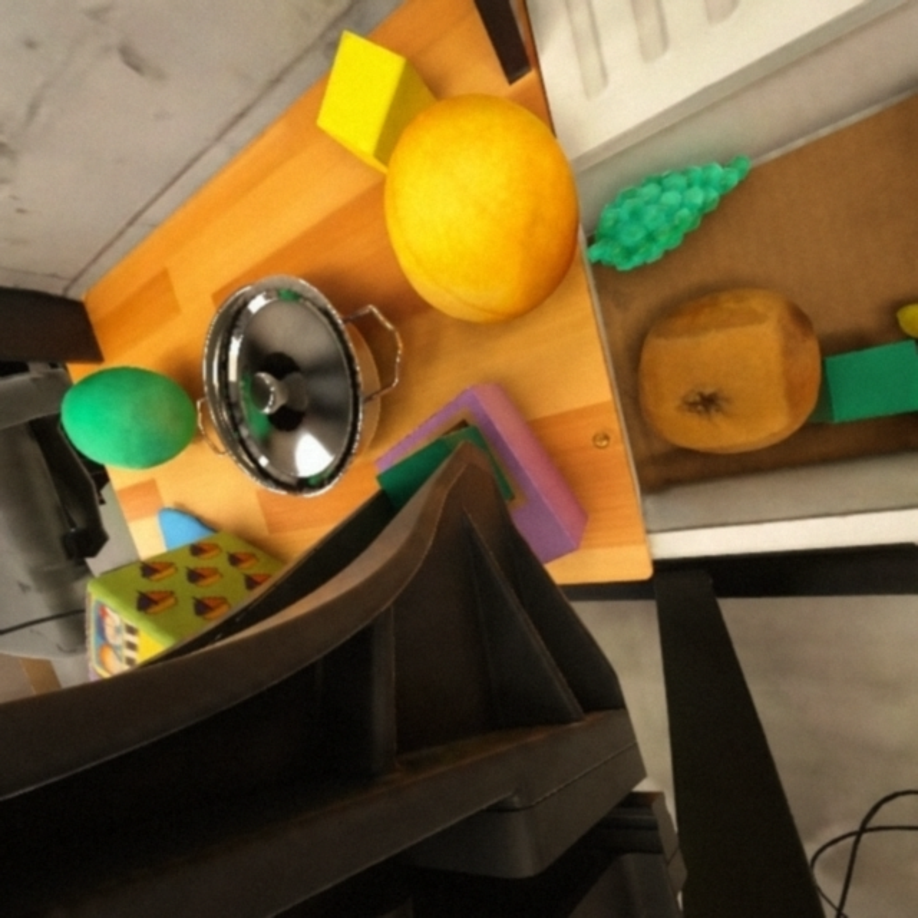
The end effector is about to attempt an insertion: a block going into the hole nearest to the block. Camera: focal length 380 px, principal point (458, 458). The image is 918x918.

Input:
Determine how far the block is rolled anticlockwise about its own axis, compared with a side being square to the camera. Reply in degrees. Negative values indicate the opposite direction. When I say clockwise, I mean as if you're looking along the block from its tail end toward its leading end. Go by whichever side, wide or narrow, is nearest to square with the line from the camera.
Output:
-5
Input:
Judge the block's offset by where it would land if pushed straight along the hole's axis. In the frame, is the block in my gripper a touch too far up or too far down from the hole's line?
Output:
up
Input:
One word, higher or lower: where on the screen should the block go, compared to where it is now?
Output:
lower
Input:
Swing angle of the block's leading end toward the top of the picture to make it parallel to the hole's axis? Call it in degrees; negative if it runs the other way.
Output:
0
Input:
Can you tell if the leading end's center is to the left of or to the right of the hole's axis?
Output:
right
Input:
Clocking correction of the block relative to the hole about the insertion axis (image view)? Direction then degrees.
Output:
CCW 5 deg
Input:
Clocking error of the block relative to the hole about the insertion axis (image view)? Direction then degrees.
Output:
CW 5 deg
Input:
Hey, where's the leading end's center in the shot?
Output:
(463, 475)
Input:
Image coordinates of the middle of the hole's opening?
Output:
(455, 480)
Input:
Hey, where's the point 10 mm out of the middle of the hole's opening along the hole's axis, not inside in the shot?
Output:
(444, 487)
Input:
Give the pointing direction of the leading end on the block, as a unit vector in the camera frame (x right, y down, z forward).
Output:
[0.41, -0.22, 0.89]
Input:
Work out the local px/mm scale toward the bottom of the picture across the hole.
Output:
2.5
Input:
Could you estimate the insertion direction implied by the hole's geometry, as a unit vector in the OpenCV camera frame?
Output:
[0.41, -0.21, 0.89]
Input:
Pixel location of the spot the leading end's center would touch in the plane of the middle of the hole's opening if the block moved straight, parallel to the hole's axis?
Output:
(464, 474)
